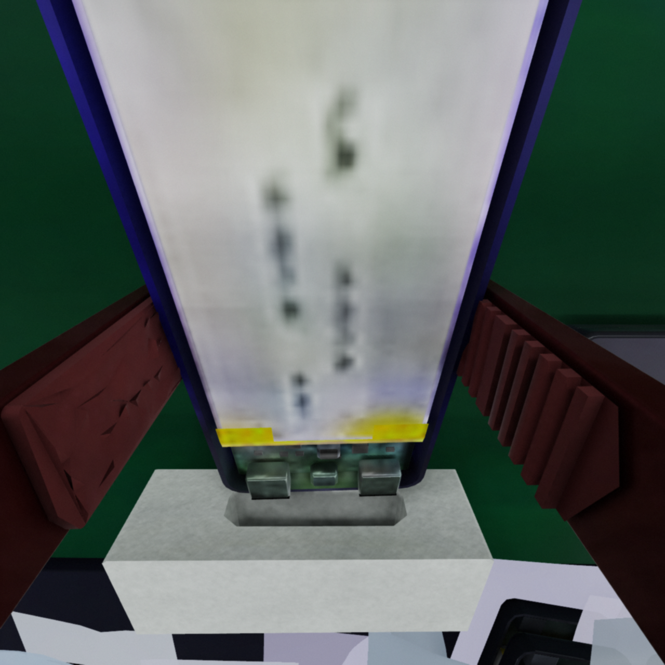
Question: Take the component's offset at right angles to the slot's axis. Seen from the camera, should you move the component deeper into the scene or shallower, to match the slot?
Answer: Deeper

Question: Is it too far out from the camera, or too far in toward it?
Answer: Too far in toward the camera, 1.6 mm.

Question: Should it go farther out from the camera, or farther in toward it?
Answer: Farther out from the camera, 1.6 mm.

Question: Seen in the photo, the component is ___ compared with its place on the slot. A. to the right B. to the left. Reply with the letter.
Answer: A

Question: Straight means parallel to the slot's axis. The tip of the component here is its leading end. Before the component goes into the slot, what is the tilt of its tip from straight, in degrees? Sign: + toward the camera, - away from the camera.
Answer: -12°

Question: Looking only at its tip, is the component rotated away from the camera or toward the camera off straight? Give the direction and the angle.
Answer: Away from the camera, 12°
